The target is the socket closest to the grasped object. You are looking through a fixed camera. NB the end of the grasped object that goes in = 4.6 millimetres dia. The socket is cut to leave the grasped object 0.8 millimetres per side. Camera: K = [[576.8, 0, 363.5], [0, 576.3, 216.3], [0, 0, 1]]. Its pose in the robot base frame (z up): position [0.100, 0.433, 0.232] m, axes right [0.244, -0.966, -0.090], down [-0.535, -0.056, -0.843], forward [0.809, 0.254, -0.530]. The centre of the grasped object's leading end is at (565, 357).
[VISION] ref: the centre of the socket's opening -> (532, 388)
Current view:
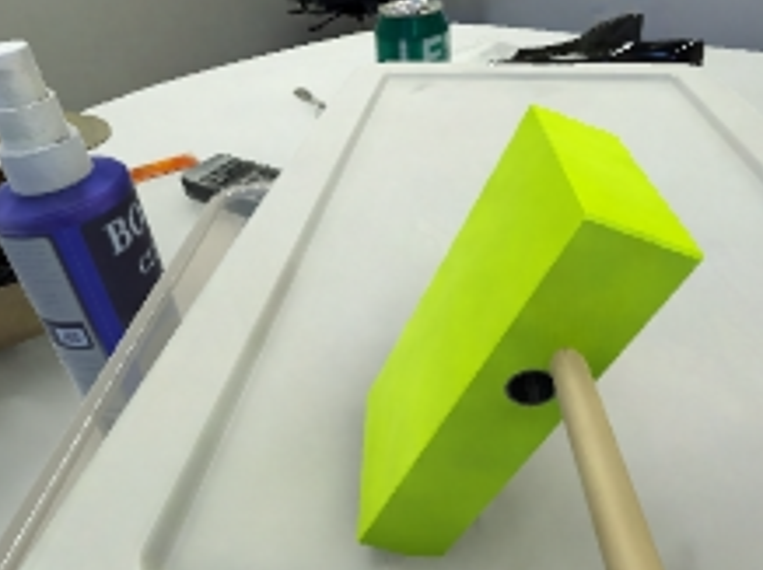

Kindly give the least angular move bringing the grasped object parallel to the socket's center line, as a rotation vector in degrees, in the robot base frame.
[0, -3, 0]
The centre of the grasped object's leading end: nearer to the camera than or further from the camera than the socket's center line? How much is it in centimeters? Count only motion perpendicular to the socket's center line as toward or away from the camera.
0.61 cm nearer
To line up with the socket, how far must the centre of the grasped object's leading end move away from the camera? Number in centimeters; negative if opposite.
0.61
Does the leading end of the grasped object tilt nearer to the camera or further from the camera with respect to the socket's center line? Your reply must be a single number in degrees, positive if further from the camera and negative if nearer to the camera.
2.6
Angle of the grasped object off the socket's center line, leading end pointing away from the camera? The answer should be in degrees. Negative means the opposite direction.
2.6
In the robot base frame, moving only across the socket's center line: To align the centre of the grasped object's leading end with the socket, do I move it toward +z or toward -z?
-z
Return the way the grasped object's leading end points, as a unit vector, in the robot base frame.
[0.98, 0.18, -0.05]
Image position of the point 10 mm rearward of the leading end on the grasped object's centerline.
(586, 422)
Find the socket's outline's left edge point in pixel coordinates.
(508, 392)
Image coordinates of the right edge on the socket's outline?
(556, 383)
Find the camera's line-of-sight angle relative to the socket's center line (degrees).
49.7
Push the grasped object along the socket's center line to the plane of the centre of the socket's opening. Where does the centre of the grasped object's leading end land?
(562, 348)
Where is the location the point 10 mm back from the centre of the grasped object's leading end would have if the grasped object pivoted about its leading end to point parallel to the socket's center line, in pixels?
(586, 425)
